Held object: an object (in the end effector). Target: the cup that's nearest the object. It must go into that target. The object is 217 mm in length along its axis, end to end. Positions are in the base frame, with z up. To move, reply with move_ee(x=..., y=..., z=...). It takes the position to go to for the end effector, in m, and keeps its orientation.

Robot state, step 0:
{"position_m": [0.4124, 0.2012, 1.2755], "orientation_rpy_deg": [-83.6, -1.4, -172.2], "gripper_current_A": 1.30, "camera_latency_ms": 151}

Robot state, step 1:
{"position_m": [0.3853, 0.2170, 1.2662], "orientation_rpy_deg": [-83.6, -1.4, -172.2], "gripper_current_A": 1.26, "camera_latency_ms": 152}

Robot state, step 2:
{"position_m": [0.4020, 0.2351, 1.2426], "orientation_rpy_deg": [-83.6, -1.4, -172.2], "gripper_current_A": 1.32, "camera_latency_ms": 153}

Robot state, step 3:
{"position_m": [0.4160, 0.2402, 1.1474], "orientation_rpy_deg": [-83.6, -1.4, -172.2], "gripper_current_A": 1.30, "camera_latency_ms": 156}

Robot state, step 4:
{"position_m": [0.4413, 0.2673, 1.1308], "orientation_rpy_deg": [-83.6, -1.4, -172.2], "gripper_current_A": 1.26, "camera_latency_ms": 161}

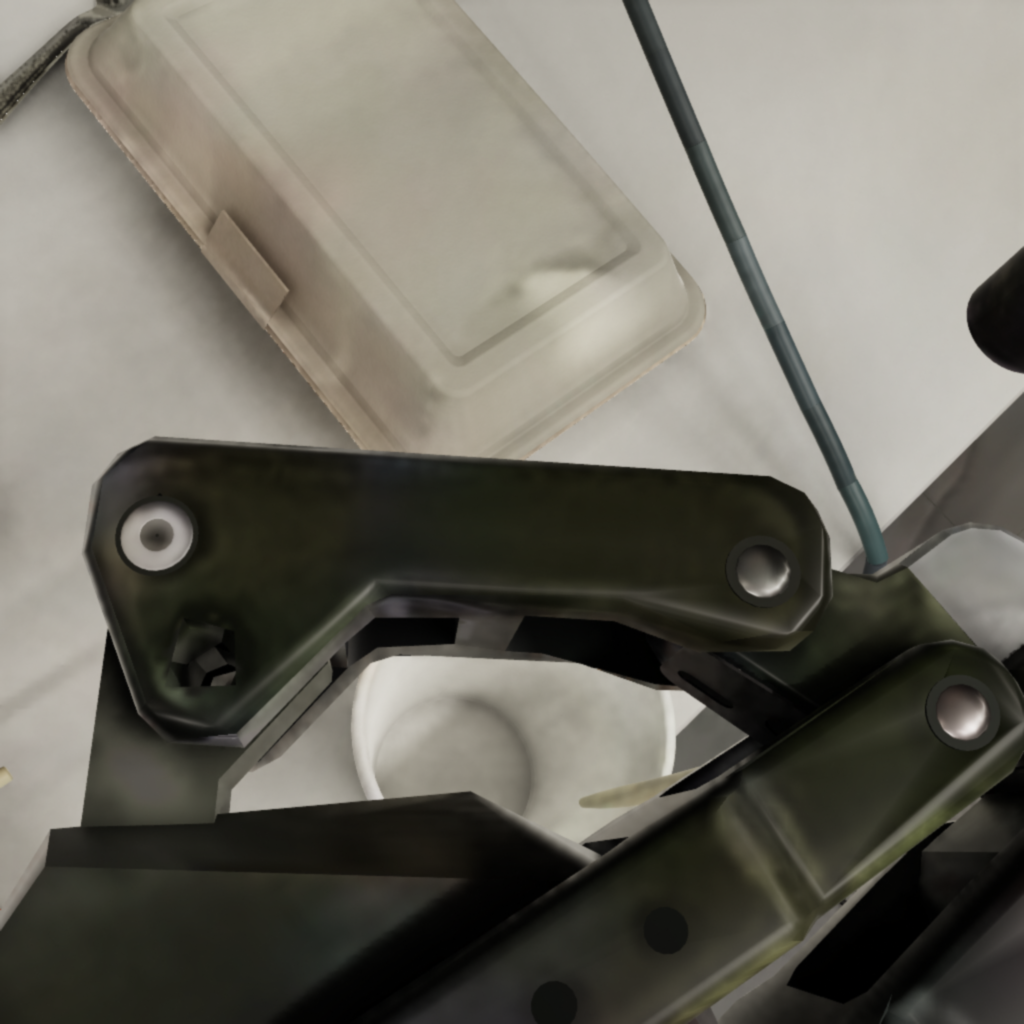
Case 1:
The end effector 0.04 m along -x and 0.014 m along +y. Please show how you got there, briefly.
Now at [0.4413, 0.2673, 1.1308]
Move by [-0.0400, 0.0140, 0.0000]
x: 0.4413 - 0.0400 = 0.4013
y: 0.2673 + 0.0140 = 0.2813
z: 1.1308 + 0.0000 = 1.1308
Final answer: move_ee(x=0.4013, y=0.2813, z=1.1308)
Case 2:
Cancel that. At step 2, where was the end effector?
[0.4020, 0.2351, 1.2426]
